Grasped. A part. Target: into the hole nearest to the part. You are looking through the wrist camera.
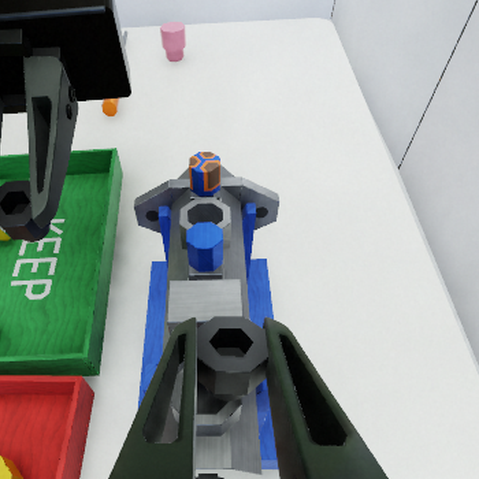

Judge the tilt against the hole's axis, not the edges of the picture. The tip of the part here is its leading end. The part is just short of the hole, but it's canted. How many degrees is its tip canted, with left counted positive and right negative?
+2°
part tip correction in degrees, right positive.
2
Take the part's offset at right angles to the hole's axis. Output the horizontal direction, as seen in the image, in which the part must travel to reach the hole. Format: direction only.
left
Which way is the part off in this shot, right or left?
It's off to the right.
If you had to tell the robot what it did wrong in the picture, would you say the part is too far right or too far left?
I'd say it's too far right.
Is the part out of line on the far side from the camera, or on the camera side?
On the far side from the camera, 1.5 mm.
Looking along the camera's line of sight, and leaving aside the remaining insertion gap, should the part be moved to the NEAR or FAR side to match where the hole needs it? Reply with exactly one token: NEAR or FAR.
NEAR
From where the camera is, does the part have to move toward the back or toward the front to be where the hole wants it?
front
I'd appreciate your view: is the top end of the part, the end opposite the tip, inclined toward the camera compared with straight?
No
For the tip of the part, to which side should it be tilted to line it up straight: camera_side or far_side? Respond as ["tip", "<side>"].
["tip", "far_side"]
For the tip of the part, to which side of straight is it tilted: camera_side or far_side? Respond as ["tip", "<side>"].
["tip", "camera_side"]
